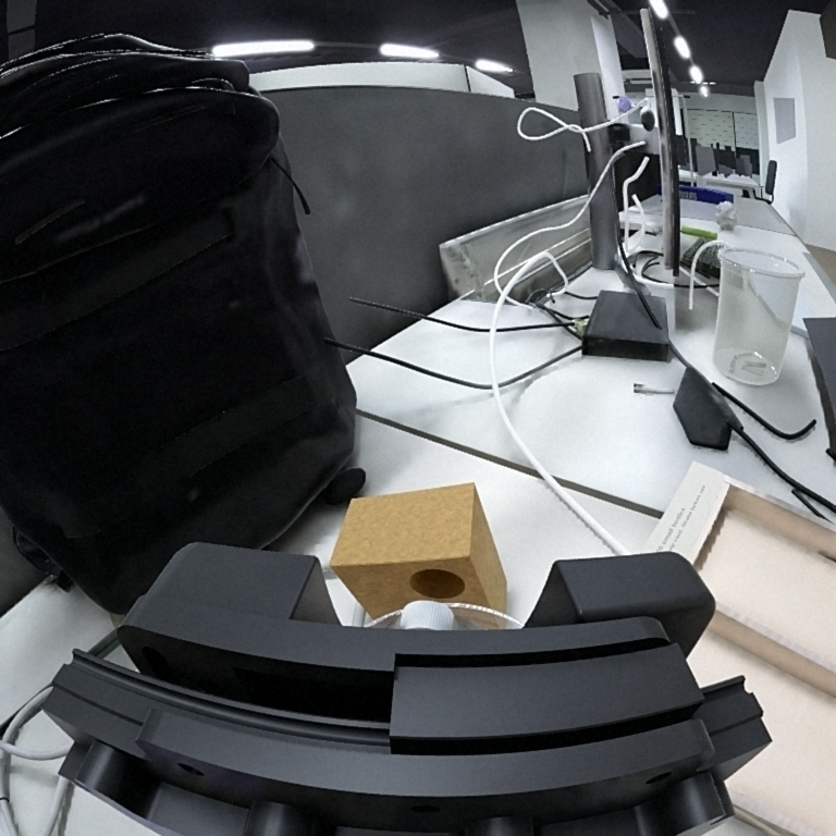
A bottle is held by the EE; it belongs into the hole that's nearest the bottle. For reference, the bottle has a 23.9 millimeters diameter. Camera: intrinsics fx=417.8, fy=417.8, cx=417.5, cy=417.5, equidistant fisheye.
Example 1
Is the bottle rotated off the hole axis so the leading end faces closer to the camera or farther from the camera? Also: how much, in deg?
farther, 6 deg

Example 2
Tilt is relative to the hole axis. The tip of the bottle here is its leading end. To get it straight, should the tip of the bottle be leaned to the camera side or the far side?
Lean it 6° to the camera side.

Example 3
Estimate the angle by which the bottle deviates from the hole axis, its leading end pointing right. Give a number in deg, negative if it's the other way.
-1
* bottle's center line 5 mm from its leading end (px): (426, 624)
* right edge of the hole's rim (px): (465, 588)
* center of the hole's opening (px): (437, 584)
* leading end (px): (428, 614)

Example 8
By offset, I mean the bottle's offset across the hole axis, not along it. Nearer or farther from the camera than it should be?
nearer

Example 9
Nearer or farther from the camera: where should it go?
farther
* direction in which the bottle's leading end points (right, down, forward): [0.12, -0.48, 0.87]
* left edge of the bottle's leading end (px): (402, 610)
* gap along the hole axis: 23.4 mm
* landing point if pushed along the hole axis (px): (434, 568)
